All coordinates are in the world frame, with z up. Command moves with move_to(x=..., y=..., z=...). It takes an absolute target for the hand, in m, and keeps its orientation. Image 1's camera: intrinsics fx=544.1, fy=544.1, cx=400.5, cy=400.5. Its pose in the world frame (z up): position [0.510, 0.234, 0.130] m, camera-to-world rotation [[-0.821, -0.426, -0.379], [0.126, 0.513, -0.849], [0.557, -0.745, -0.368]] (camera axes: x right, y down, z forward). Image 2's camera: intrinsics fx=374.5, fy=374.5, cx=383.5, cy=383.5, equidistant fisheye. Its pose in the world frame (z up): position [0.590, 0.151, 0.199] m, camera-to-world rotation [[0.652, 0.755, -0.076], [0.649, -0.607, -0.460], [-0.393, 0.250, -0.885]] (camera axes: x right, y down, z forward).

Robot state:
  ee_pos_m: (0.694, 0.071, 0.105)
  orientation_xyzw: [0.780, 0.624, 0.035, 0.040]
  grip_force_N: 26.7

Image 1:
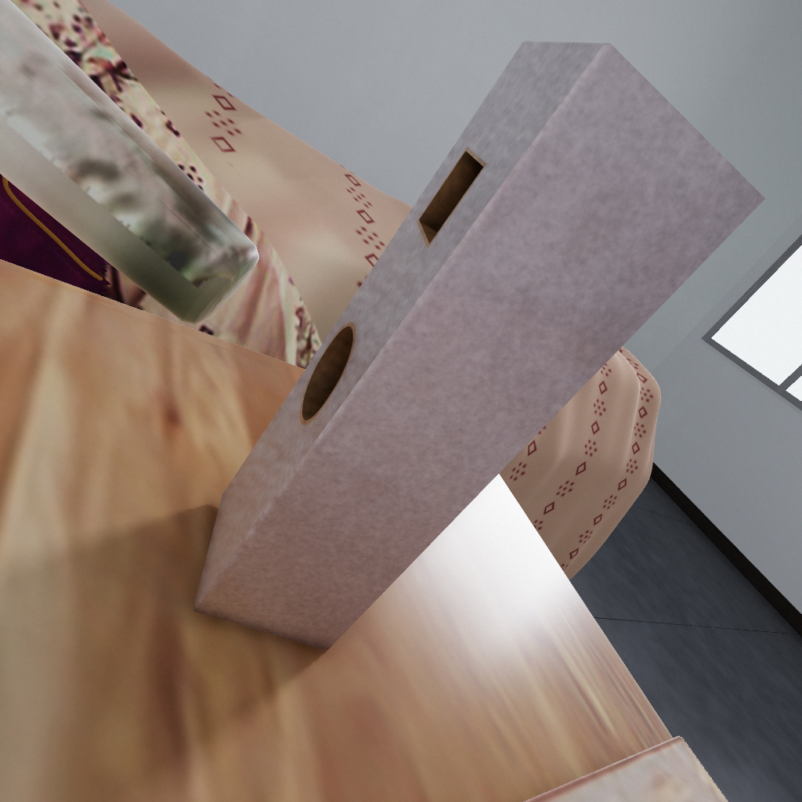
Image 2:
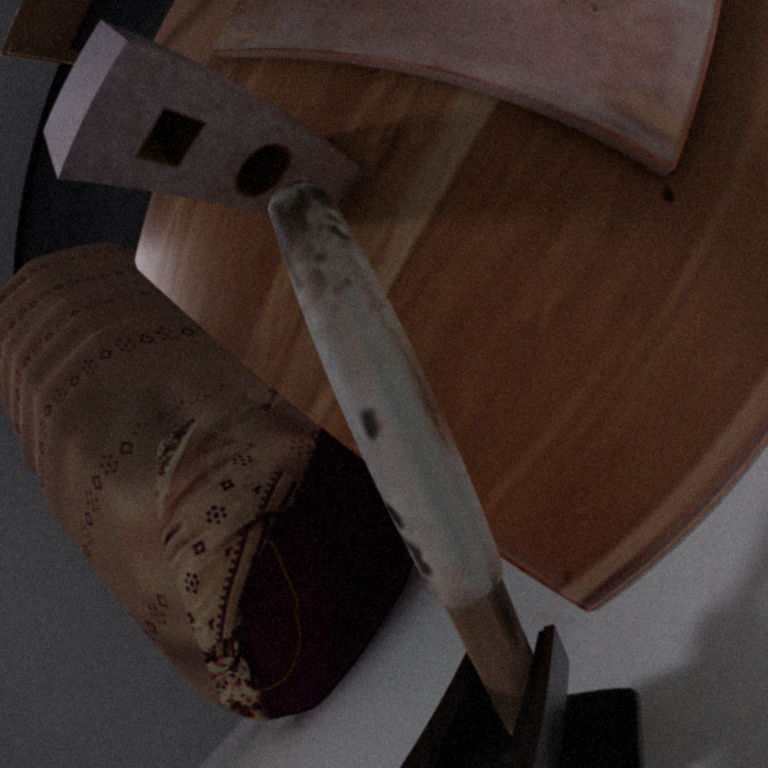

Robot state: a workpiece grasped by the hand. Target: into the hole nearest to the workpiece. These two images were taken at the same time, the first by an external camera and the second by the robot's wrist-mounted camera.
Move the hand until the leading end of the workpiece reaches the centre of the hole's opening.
move_to(x=0.664, y=0.066, z=0.096)

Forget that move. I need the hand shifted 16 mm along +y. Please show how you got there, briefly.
Now at (0.694, 0.071, 0.105)
Move by (0.000, 0.016, 0.000)
x: 0.694 + 0.000 = 0.694
y: 0.071 + 0.016 = 0.087
z: 0.105 + 0.000 = 0.105
So: move_to(x=0.694, y=0.087, z=0.105)
